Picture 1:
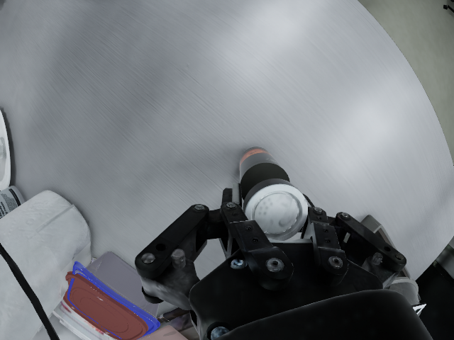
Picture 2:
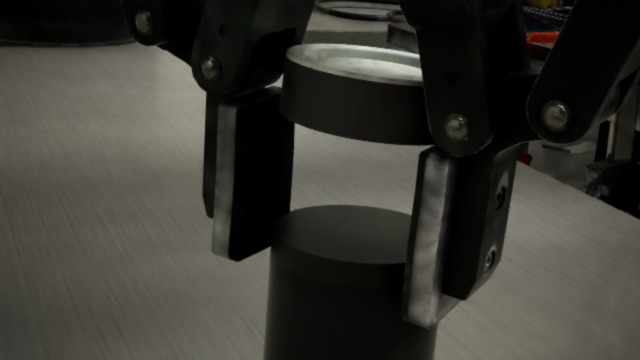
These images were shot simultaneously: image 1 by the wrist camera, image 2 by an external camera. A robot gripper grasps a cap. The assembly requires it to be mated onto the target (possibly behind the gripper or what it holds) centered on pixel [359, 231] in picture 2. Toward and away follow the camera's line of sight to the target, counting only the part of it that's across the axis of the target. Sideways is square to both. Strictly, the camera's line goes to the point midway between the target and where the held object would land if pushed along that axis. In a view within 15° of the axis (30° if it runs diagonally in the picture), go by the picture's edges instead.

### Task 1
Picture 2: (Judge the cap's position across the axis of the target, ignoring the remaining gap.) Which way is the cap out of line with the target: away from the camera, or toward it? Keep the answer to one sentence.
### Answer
It is out of line toward the camera.
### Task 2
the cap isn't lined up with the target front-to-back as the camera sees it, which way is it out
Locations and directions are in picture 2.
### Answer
forward, toward the camera
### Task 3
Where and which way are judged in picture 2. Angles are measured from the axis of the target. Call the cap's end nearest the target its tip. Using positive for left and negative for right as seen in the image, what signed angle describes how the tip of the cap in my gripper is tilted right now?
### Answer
3°
